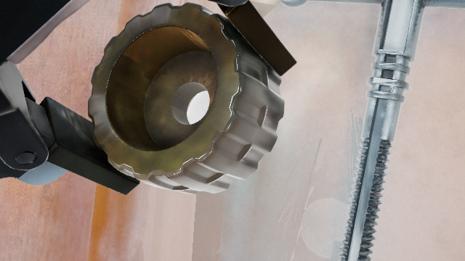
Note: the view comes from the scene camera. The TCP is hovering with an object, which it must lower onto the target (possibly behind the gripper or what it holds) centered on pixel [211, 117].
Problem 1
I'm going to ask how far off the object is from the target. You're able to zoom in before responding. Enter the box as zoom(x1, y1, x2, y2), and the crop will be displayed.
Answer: zoom(80, 0, 330, 250)
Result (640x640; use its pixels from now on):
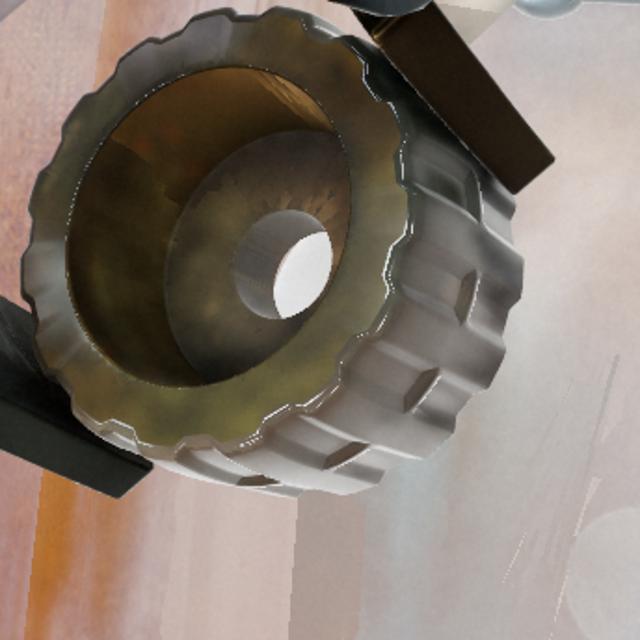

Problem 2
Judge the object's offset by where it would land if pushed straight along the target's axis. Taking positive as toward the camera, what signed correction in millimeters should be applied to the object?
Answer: -2.1 mm

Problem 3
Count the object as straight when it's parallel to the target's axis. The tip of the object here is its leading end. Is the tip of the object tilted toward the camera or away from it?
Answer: toward

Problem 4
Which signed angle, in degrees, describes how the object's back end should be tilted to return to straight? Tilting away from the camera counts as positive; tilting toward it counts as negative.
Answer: -3°

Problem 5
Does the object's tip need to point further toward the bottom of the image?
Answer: No
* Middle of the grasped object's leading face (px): [323, 284]
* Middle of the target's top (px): [335, 299]
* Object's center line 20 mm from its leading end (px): [250, 248]
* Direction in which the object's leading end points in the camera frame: [0.42, 0.20, 0.88]
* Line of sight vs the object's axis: 32 degrees
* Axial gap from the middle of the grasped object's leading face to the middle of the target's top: 9.1 mm
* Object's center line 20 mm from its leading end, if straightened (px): [254, 259]
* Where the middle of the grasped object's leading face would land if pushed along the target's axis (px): [350, 294]
